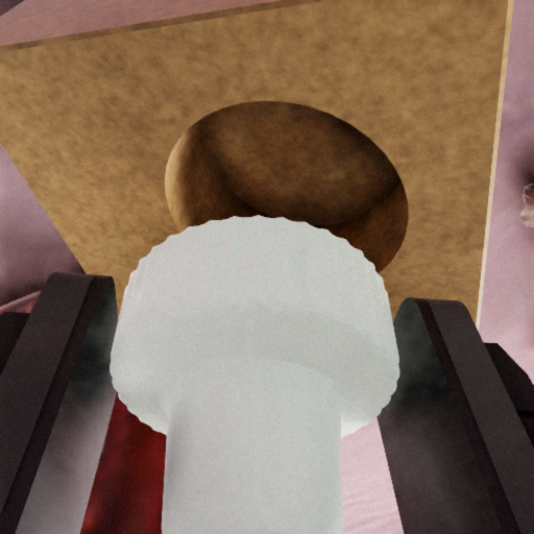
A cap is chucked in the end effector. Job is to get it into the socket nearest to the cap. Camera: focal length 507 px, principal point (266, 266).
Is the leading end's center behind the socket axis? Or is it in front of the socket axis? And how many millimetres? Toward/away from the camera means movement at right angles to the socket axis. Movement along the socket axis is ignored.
5.4 mm behind

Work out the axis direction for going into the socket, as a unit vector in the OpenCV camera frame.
[0.22, -0.71, 0.67]

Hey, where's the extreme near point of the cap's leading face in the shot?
(285, 213)

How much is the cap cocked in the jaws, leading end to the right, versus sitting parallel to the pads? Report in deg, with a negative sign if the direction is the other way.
1

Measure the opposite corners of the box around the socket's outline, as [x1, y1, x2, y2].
[165, 101, 407, 295]

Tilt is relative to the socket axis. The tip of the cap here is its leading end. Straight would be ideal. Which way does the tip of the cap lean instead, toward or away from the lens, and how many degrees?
Away from the lens, 4°

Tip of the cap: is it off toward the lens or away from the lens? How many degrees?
Away from the lens, 4°

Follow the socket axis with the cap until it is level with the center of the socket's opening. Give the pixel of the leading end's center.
(279, 237)

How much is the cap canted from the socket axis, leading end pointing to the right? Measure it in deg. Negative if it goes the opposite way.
-12

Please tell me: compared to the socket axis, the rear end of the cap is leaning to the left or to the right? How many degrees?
12° right

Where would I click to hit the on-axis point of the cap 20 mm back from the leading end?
(254, 435)

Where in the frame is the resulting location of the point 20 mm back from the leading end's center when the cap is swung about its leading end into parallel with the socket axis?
(219, 433)

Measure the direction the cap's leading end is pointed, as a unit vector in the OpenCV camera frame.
[0.00, -0.71, 0.71]

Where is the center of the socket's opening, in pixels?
(281, 214)

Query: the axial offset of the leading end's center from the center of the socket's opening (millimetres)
17.1

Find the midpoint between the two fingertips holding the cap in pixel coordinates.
(256, 360)

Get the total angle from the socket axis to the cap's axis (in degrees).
13
